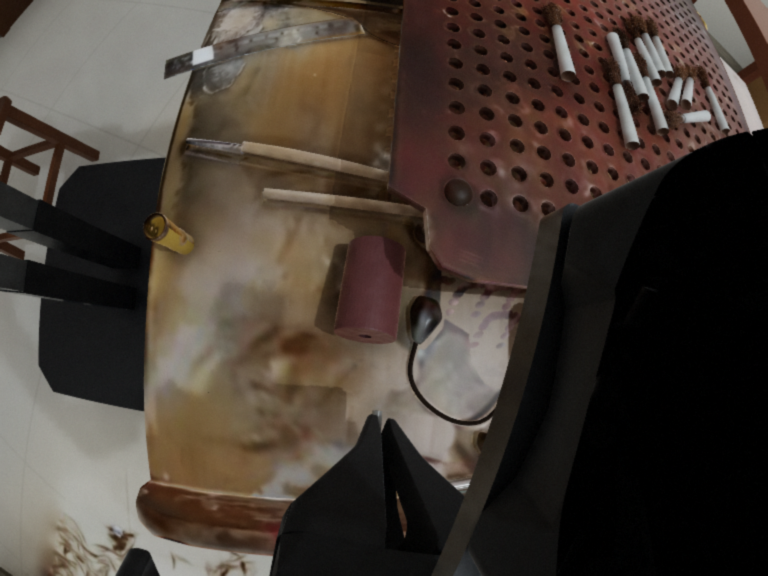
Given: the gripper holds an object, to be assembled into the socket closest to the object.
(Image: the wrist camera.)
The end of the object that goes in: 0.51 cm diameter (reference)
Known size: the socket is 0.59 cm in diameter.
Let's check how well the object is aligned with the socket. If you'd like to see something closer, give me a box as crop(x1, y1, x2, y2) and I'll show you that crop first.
crop(310, 300, 460, 450)
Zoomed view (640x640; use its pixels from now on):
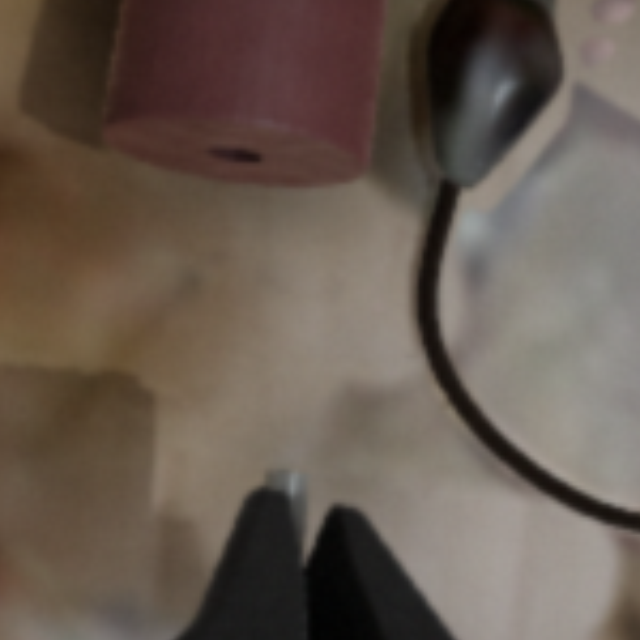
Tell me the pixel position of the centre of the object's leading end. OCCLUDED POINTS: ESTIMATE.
(287, 471)
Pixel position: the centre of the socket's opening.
(234, 155)
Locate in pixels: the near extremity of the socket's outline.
(234, 148)
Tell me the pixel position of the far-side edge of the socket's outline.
(234, 161)
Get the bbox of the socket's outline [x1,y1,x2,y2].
[205, 147, 262, 162]
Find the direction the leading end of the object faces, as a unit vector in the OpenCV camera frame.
[0.09, -0.95, 0.31]
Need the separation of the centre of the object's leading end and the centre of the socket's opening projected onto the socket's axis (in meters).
0.0319 m
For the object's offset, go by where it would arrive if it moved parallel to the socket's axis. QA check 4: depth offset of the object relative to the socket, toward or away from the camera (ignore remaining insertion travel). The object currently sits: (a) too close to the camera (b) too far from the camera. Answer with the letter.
a
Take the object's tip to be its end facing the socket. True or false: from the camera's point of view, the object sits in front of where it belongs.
True
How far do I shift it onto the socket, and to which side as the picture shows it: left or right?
9.2 mm to the left
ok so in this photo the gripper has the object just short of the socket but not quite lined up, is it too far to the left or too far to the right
too far to the right
